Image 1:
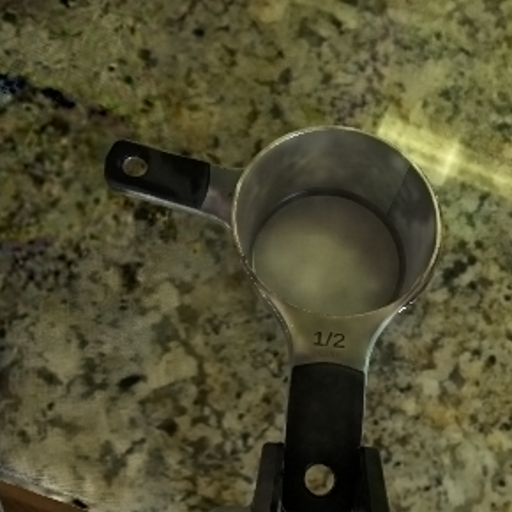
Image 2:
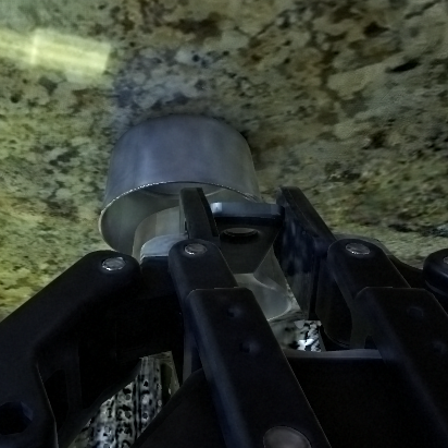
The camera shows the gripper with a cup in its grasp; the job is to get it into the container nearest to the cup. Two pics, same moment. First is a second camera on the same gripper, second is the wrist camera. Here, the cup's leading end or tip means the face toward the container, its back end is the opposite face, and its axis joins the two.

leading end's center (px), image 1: [327, 262]
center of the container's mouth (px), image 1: [347, 226]
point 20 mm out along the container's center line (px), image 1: [354, 207]
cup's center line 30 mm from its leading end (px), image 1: [336, 225]
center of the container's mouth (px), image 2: [182, 229]
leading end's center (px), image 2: [203, 232]
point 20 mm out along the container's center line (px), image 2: [183, 265]
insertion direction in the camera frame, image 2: [0.04, -0.78, 0.63]
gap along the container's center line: 14 mm
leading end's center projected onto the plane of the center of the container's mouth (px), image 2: [202, 207]
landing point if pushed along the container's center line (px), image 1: [324, 272]

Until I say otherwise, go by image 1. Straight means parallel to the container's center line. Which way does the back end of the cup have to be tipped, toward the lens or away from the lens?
Toward the lens

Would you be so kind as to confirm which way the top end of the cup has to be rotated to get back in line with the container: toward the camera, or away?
Toward

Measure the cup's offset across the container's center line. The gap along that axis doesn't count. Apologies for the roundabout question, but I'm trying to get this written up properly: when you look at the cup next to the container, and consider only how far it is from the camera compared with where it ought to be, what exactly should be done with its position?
Move it farther from the camera

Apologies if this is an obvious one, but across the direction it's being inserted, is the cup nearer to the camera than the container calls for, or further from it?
nearer

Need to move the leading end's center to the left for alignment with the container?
no

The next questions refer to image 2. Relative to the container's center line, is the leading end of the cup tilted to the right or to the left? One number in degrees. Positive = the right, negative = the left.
1
